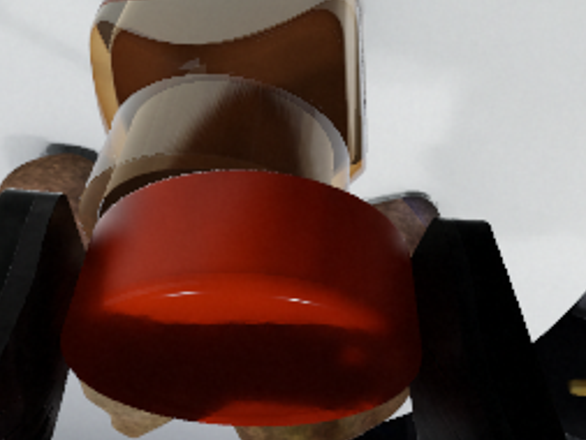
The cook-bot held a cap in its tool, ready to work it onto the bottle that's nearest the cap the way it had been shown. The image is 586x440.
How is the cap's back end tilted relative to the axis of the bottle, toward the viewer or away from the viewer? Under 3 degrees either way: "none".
none

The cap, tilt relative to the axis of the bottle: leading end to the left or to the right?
left

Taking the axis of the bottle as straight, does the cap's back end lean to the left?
no

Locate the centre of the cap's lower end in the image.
(252, 269)

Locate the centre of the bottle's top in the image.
(215, 242)

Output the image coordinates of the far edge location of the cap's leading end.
(238, 334)

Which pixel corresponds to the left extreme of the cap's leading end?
(91, 254)

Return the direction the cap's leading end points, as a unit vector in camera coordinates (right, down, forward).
[0.01, -0.74, 0.67]

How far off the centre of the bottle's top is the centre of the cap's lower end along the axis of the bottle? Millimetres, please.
2.8 mm

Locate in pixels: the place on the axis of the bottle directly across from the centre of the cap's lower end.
(211, 259)

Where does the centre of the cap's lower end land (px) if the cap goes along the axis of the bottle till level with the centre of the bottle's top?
(255, 252)
